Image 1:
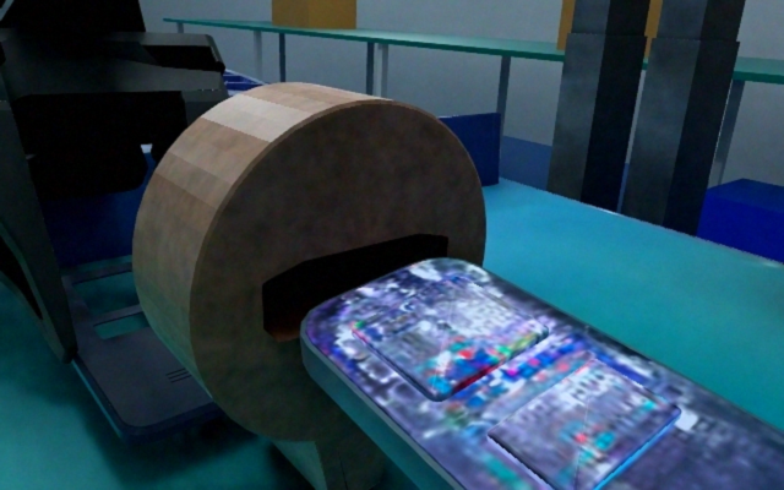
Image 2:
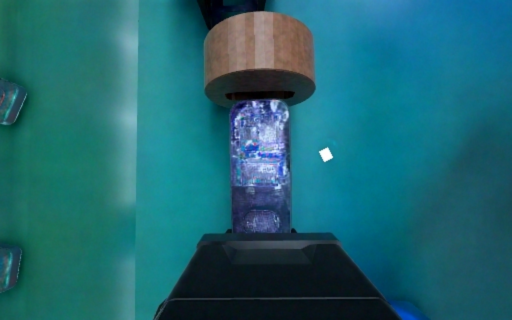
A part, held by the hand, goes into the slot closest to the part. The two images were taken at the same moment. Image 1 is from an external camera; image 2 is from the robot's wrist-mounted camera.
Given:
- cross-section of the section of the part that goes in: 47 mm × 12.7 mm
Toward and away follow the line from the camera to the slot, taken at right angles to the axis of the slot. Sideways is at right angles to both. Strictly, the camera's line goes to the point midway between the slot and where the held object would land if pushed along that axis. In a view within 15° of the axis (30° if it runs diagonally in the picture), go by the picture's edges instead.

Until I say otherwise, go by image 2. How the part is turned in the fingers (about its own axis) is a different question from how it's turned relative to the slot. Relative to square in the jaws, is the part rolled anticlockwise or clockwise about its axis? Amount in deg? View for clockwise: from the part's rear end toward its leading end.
8.6 degrees anticlockwise
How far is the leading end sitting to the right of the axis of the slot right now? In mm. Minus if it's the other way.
-0.3
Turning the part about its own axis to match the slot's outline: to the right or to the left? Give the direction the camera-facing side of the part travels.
Right
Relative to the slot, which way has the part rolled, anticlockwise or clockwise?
Anticlockwise
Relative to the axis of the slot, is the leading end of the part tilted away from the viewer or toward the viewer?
Toward
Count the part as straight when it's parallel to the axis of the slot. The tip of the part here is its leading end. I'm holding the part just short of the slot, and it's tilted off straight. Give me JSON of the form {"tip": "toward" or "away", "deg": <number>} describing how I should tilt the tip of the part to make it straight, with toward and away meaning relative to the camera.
{"tip": "away", "deg": 4.3}
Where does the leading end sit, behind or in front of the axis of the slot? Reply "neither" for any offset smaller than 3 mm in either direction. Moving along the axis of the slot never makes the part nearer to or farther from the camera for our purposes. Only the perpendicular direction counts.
neither
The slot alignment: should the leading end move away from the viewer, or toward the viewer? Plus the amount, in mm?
2.4 mm toward
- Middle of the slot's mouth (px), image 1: [364, 282]
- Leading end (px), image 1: [371, 296]
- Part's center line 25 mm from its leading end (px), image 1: [445, 349]
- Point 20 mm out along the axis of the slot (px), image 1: [423, 315]
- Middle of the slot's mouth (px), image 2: [259, 95]
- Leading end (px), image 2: [259, 100]
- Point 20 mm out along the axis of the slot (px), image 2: [260, 121]
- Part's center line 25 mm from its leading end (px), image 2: [260, 132]
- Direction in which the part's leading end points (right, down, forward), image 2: [-0.02, -1.00, -0.03]
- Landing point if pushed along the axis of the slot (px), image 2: [259, 96]
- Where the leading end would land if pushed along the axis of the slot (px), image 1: [363, 291]
